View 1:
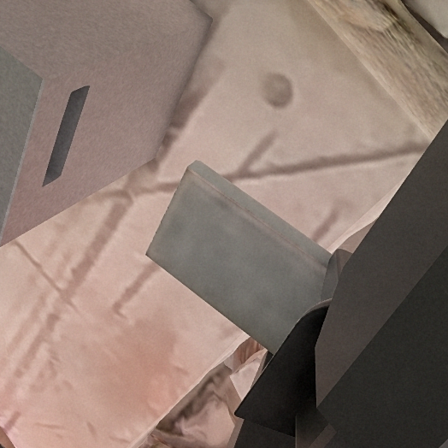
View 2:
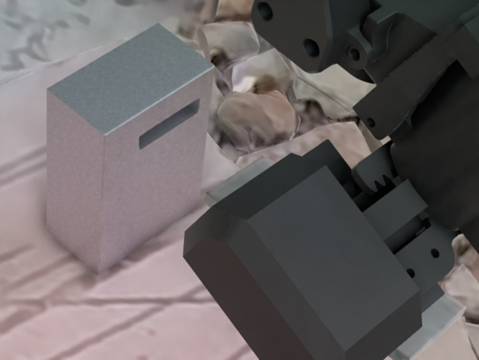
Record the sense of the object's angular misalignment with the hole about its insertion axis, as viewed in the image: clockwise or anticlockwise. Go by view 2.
clockwise
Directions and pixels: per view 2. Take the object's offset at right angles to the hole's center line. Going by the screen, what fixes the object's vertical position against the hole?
Bring it higher
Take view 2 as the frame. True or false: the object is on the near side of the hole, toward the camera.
False
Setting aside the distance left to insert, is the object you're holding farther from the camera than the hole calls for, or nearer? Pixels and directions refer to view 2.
Farther
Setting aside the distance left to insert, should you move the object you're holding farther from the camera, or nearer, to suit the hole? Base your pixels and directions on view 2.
Nearer
